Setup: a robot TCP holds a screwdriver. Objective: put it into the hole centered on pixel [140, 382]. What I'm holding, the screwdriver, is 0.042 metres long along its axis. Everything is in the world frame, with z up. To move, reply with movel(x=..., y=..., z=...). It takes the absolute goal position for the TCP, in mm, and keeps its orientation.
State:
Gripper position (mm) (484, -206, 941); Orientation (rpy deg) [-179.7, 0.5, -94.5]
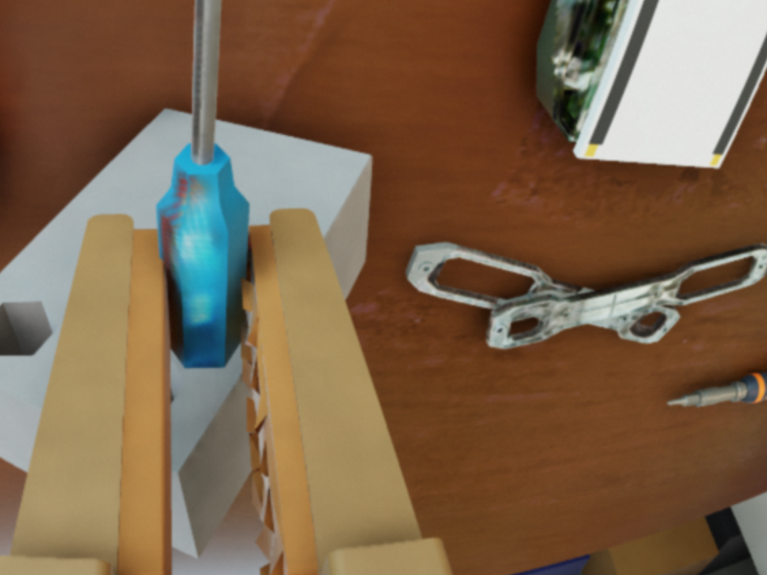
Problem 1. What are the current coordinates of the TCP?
(484, -206, 941)
